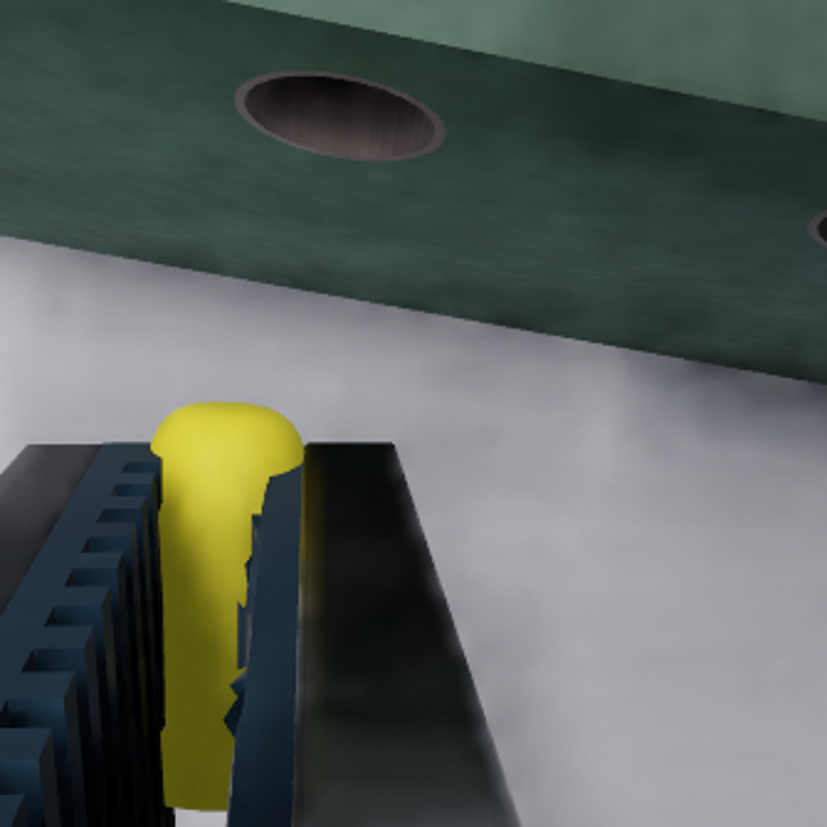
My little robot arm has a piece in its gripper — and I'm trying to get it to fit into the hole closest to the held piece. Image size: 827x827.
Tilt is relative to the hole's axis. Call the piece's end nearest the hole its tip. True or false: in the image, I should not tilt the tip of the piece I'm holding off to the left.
True
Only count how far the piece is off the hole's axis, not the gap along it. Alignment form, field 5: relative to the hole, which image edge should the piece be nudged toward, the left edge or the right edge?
Right edge
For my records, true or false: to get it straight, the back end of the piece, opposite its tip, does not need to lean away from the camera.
True
